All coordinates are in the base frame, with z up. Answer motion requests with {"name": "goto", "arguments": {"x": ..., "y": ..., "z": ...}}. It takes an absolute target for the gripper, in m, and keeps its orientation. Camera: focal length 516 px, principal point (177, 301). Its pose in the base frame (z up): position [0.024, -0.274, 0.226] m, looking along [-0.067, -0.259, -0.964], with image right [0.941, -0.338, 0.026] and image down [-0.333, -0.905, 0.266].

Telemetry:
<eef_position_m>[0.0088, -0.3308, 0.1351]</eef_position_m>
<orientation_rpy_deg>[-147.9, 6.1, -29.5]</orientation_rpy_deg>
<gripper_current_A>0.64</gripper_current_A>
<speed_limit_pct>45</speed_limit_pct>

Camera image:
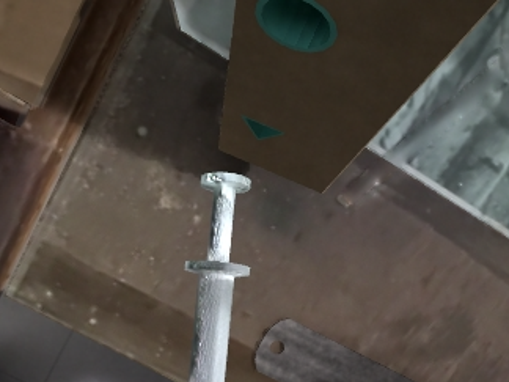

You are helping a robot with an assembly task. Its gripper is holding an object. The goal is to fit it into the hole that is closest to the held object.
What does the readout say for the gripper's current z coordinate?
0.1351 m
